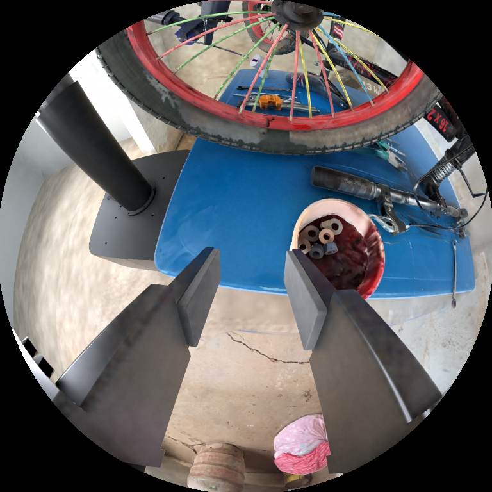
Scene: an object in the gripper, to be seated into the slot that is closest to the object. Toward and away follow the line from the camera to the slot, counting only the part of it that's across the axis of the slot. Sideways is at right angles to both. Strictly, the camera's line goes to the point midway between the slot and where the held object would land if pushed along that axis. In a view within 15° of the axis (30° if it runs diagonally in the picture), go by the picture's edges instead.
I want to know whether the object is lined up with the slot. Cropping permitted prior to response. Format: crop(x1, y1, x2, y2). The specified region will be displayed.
crop(200, 10, 300, 110)
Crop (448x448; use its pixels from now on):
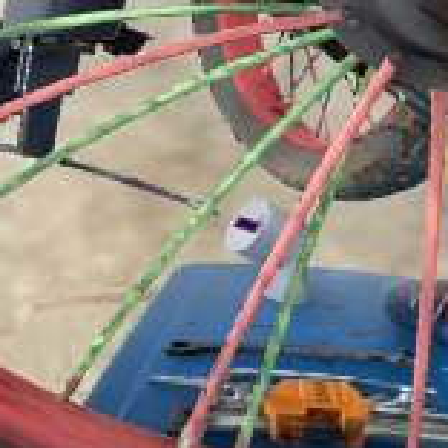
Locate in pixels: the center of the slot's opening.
[246, 224]
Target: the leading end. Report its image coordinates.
[214, 211]
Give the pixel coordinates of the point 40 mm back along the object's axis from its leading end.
[167, 193]
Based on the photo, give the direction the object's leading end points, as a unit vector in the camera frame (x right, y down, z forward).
[0.82, -0.20, 0.54]
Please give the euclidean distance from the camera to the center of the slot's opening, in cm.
68.5 cm
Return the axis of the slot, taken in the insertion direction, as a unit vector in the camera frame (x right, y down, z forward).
[0.80, -0.16, 0.58]
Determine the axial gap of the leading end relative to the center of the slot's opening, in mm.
29.7 mm
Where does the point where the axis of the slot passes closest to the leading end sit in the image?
[214, 209]
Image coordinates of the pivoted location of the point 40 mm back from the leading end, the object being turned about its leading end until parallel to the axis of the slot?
[168, 191]
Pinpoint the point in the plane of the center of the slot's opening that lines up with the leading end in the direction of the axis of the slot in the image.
[247, 227]
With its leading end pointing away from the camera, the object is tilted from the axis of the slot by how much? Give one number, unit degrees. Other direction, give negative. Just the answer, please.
1
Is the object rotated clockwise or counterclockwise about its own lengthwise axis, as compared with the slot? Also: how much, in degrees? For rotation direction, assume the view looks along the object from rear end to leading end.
Can't tell exactly from this view: somewhere between 43° clockwise and 4° clockwise. I'd look again from closer, or from another side.
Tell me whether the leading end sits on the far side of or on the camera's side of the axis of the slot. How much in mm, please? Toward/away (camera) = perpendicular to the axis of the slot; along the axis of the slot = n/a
Hard to tell from this view: probably between 19.0 mm to the camera's side and 2.0 mm to the far side. I'd look again from closer, or from another side.
